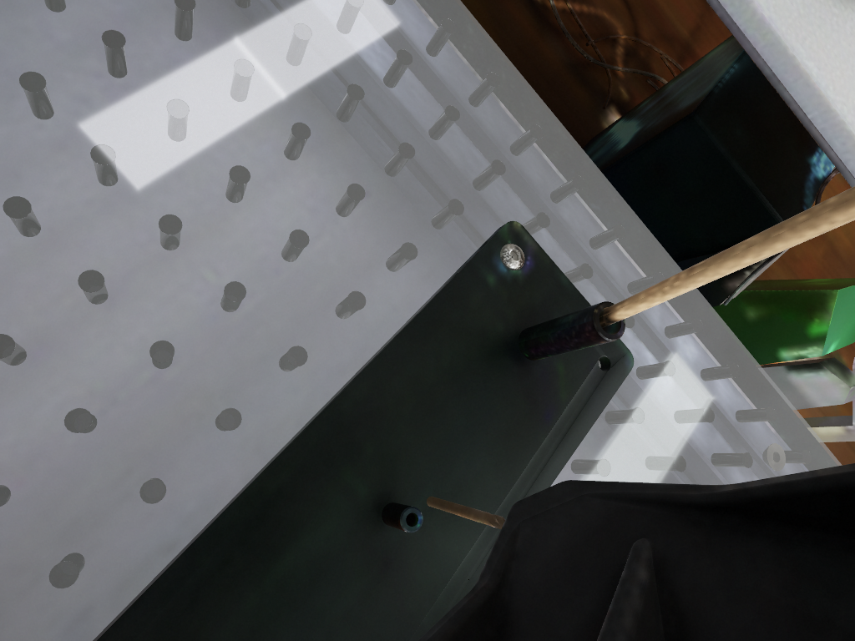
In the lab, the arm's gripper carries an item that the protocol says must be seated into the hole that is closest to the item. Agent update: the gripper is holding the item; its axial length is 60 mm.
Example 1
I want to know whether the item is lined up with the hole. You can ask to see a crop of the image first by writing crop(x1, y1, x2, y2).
crop(380, 420, 520, 560)
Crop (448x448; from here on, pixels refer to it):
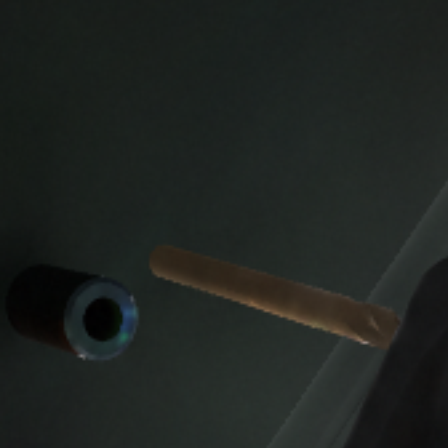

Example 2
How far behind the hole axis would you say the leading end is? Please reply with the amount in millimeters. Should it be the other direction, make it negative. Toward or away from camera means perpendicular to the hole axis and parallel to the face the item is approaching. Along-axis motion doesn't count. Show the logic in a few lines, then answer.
Leading end at (161, 260), hole at (102, 319)
Gap along the axis ≈ 15.7 mm
Pushed straight in, it lands at (83, 245)
Its miss has a component of 34.1 px toward the viewer
Scale that way ≈ 11.44 px/mm
Offset = 34.1 / 11.44 = 3.0 mm
Answer: -3.0

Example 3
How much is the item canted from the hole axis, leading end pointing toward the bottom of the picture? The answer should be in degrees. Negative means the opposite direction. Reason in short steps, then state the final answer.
Leading end at (161, 260)
30 mm back along its center line: (367, 324)
If it were straight, that would be at (366, 297)
The difference has a component of 25.8 px toward the bottom of the picture
At about 17.62 px/mm, that's 25.8 / 17.62 = 1.5 mm
Its back end leans asin(1.5 / 30) = 3° that way, so its leading end points toward the top of the picture
Answer: -3
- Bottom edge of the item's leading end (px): (158, 276)
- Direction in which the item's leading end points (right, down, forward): [-0.40, 0.15, 0.90]
